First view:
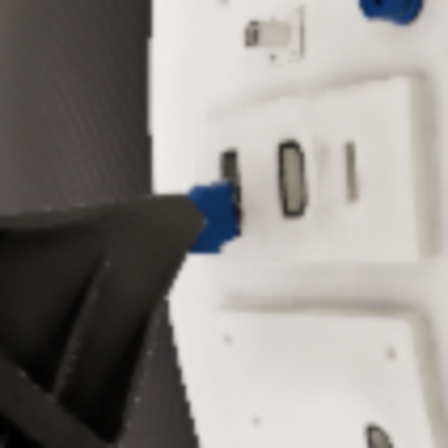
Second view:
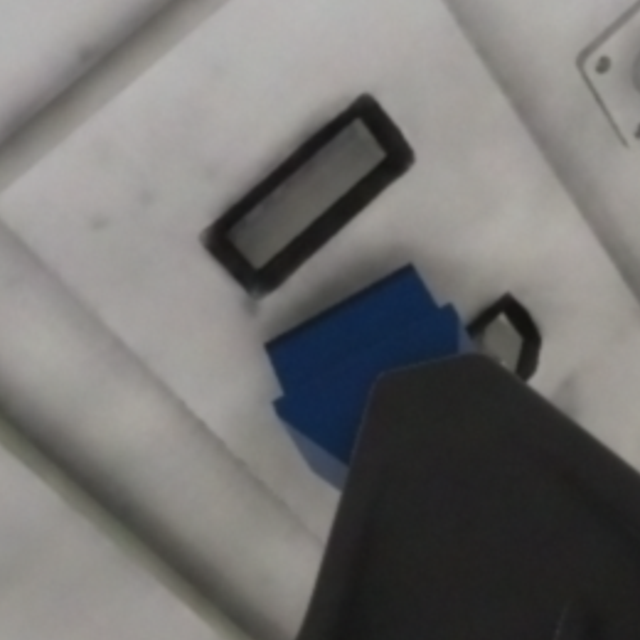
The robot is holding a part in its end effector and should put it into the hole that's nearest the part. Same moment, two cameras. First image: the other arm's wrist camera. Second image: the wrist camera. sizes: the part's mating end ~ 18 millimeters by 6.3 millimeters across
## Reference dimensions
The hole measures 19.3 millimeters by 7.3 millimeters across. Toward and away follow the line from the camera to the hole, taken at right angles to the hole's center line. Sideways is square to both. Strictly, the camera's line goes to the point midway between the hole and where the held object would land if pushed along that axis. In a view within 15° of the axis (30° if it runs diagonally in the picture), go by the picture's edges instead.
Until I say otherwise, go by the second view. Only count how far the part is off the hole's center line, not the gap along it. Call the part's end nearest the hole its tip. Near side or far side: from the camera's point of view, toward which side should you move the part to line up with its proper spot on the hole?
Near side

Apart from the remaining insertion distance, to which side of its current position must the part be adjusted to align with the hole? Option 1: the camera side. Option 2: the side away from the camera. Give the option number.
1

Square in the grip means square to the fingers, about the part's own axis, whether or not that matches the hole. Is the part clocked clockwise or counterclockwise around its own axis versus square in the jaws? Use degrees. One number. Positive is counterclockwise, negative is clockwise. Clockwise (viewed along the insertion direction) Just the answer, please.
-8.3

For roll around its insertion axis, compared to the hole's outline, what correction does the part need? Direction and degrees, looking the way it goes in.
Counterclockwise 8.1°

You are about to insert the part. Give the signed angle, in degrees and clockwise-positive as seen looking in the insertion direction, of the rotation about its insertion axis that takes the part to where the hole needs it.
-8.1°

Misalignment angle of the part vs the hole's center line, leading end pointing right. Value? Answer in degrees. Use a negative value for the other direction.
10.4
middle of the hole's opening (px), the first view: [230, 187]
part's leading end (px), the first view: [232, 207]
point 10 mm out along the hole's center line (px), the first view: [208, 191]
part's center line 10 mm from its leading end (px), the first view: [209, 217]
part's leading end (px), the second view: [348, 322]
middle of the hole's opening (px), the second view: [309, 195]
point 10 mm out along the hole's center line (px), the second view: [350, 235]
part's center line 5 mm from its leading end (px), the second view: [362, 350]
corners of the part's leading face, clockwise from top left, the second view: [263, 344], [411, 261], [431, 301], [286, 382]
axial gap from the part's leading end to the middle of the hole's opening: 7 mm
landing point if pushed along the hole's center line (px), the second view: [318, 290]
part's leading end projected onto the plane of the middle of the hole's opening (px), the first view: [248, 203]
